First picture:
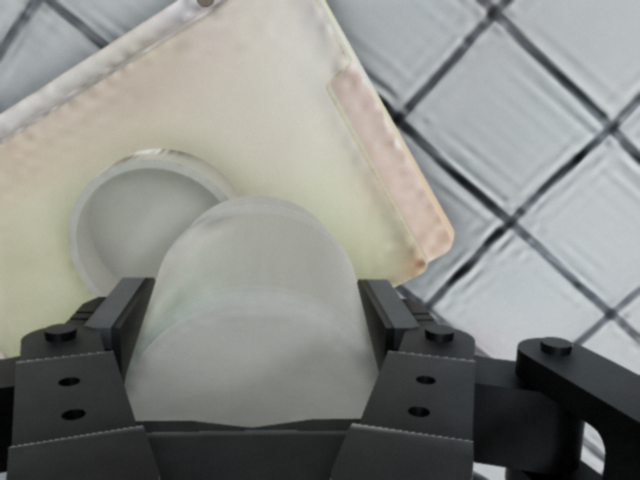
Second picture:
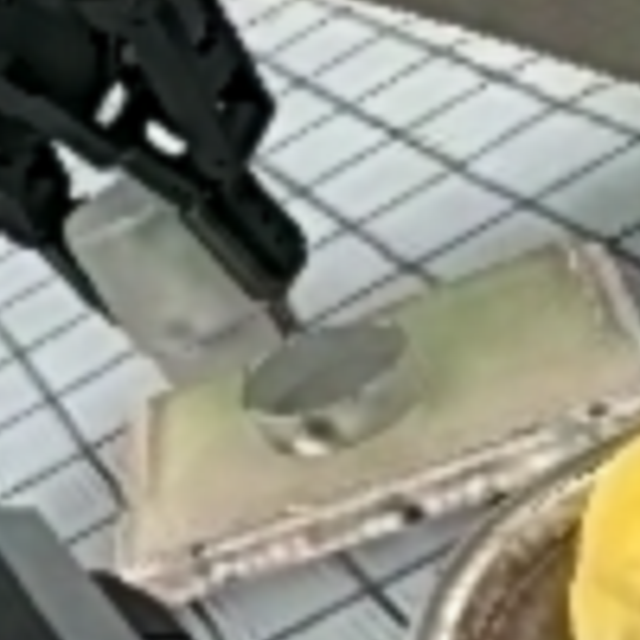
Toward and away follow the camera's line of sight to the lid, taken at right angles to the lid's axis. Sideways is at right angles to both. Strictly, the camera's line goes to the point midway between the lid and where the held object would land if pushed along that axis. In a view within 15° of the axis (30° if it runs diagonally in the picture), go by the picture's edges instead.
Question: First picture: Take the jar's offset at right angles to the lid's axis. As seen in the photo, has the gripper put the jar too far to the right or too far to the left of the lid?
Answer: It has put it too far to the right.

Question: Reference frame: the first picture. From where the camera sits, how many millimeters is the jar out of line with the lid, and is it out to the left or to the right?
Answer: 26.6 mm, to the right

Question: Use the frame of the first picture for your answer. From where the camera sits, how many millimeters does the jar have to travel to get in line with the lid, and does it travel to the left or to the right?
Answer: 26.6 mm, to the left

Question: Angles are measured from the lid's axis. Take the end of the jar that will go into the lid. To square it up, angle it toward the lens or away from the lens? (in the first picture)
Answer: Away from the lens

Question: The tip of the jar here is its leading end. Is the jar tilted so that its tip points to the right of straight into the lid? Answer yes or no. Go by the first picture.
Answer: no
